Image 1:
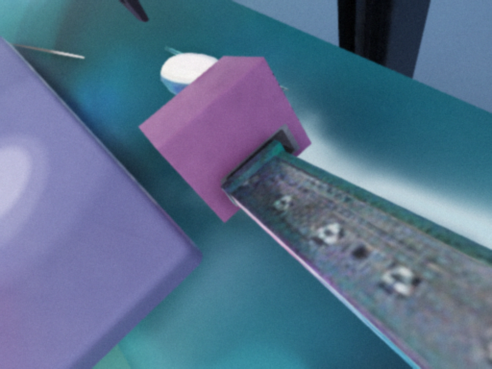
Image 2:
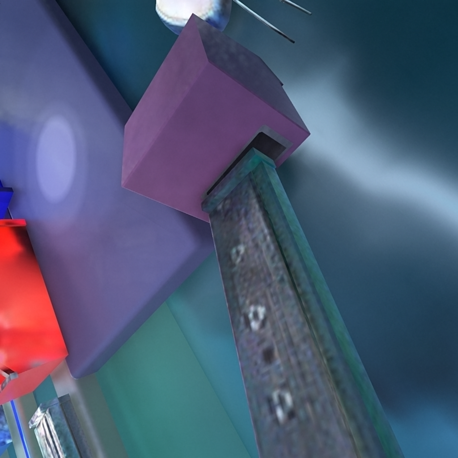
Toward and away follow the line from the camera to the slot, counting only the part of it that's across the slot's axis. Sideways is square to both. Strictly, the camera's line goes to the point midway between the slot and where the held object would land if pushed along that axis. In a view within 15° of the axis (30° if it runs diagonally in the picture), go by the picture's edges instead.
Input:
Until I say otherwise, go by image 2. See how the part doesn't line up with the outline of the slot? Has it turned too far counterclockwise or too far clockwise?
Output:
clockwise
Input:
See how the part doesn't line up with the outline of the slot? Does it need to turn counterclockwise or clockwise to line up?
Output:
counterclockwise
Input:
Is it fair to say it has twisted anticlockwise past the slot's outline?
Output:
No
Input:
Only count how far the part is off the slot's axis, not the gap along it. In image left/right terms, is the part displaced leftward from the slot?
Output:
Yes
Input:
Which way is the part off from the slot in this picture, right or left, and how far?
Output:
Left, 5.9 mm
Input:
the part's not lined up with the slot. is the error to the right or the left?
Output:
to the left
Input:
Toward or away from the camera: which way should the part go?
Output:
Toward the camera
